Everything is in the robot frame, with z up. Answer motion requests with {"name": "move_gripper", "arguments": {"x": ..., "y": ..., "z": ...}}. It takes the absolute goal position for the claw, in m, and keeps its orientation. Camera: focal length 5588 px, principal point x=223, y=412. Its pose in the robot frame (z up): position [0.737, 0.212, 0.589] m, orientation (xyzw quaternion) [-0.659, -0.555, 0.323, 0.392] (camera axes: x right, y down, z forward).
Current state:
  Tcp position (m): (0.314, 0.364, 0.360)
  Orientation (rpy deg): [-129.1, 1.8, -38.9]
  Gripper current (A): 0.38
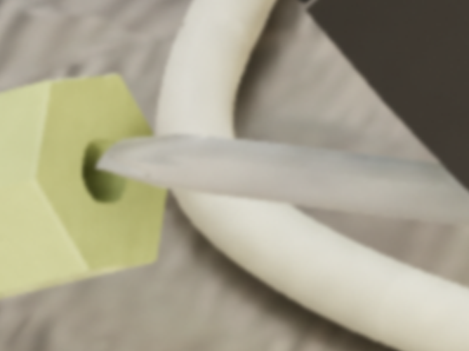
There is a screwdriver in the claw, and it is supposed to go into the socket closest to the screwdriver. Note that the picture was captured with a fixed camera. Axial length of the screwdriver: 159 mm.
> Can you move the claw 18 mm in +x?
{"name": "move_gripper", "arguments": {"x": 0.332, "y": 0.364, "z": 0.360}}

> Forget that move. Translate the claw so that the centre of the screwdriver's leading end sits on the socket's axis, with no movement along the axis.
{"name": "move_gripper", "arguments": {"x": 0.315, "y": 0.364, "z": 0.359}}
